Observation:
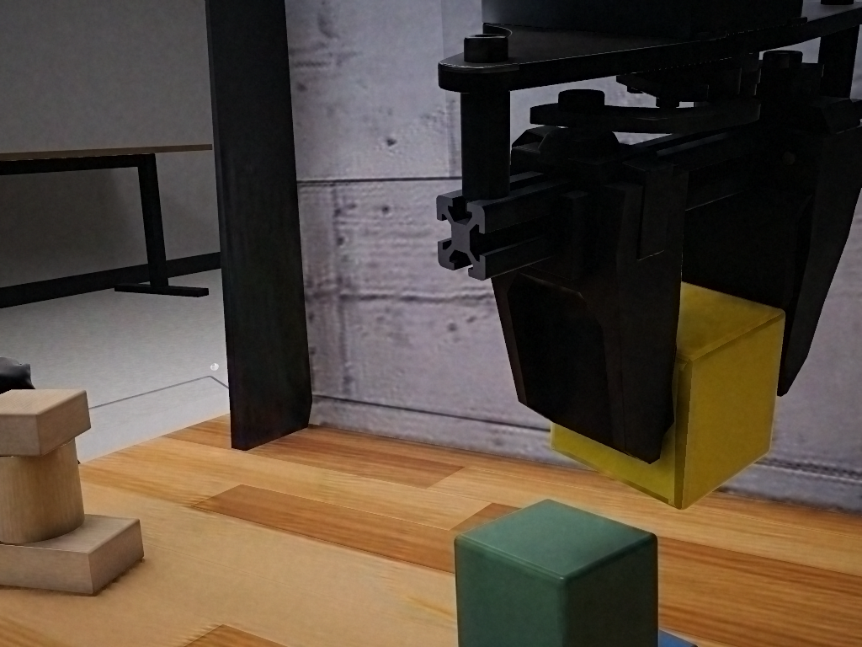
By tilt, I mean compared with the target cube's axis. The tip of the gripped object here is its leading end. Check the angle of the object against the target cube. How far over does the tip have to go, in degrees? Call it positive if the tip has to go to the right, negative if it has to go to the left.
+3°
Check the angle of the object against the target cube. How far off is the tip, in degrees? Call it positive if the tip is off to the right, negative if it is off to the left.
-3°
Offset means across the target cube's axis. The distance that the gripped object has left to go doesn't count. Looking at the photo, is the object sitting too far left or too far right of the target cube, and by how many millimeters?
Too far right, 20 mm
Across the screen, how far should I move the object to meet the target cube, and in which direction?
20 mm to the left
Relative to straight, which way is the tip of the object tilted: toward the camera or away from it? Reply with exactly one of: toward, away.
away
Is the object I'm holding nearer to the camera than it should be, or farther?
It's nearer than it should be.
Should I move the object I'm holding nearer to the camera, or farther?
I should move it farther.
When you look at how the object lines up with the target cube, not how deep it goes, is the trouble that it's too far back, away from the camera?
No
